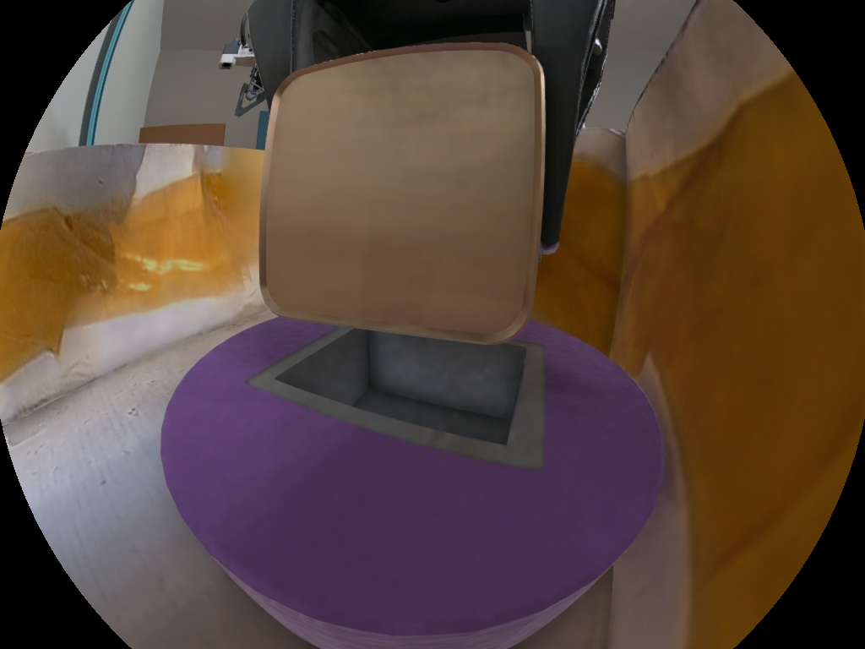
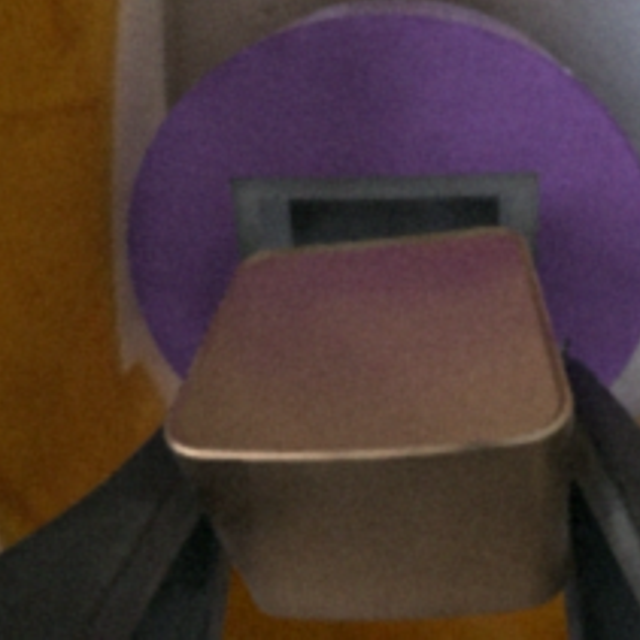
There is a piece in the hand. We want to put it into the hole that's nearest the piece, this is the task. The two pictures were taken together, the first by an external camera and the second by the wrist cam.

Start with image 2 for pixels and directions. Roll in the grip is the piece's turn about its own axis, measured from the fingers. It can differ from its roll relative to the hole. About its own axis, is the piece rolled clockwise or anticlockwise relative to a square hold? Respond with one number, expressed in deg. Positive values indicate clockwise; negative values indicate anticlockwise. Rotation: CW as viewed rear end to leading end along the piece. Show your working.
Across its leading end, its midline runs from (280, 339) to (515, 318)
Square in the fingers, that would run from (278, 327) to (515, 330)
So it's rolled about 8° anticlockwise
So: -8
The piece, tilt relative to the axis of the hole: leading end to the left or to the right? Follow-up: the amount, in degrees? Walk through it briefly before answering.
Leading end at (396, 332)
30 mm back along its center line: (389, 459)
If it were straight, that would be at (384, 450)
The difference has a component of 6.1 px to the right
At about 7.33 px/mm, that's 6.1 / 7.33 = 0.8 mm
Its rear end leans asin(0.8 / 30) = 2° that way, so its leading end points to the left
So: Left, 2°
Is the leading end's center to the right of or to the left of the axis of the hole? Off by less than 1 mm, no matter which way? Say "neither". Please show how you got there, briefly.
Leading end at (396, 332), hole at (387, 295)
Gap along the axis ≈ 12.2 mm
Pushed straight in, it lands at (399, 297)
Its miss has a component of 11.9 px to the right
Scale that way ≈ 5.21 px/mm
Offset = 11.9 / 5.21 = 2.3 mm
So: Right
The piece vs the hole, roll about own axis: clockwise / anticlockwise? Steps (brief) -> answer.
Across its leading end, its midline runs from (280, 339) to (515, 318)
Matched to the hole, that would run from (278, 331) to (515, 327)
So it's rolled about 6° anticlockwise
So: Anticlockwise
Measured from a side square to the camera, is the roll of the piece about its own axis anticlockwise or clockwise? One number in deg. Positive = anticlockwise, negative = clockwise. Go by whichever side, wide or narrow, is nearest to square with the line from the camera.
10
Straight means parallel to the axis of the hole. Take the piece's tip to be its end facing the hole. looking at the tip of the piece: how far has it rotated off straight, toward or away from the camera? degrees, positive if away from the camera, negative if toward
-4°
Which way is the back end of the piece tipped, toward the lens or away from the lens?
Away from the lens
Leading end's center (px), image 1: (409, 308)
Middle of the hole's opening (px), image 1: (415, 362)
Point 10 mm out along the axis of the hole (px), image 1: (417, 320)
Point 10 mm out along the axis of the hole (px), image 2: (384, 323)
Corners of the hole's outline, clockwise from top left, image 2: (255, 198), (514, 194), (507, 374), (279, 373)
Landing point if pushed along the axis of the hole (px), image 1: (407, 359)
